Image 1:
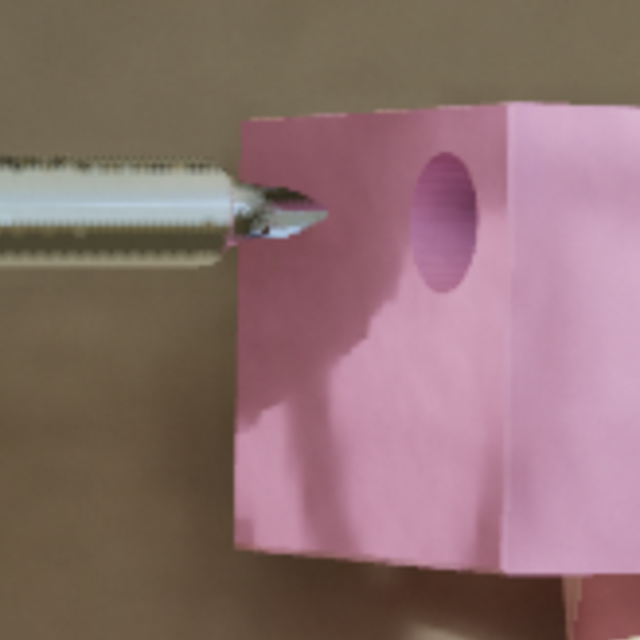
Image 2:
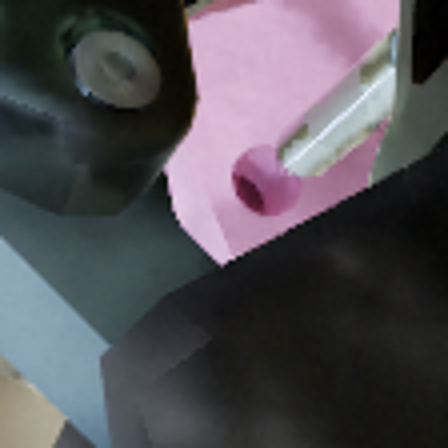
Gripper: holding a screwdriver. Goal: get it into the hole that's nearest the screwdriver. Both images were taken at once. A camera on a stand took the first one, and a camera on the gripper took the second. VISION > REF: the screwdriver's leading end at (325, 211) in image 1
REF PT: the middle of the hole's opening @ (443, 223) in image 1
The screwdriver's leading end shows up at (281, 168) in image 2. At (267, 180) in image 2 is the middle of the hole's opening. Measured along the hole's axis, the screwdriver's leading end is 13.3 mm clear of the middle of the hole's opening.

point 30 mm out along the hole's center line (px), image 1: (138, 214)
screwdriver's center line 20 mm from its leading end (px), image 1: (118, 211)
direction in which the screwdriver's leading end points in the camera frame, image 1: [0.86, -0.03, 0.51]
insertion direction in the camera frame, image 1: [0.87, 0.00, 0.50]
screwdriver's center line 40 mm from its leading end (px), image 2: (371, 92)
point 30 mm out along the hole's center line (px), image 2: (332, 132)
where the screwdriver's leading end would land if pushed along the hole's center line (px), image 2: (253, 189)
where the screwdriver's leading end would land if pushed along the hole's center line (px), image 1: (459, 215)
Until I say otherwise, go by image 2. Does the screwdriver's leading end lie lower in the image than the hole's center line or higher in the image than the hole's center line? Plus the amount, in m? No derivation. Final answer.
lower, 0.0019 m
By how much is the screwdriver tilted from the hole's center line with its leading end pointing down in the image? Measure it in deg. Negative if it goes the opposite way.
1
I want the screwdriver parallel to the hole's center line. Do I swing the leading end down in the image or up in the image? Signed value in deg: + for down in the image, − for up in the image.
-1
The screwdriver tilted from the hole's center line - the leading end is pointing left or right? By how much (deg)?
right, 1°
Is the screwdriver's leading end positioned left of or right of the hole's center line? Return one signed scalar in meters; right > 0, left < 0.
-0.0023
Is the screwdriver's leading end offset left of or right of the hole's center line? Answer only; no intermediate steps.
left
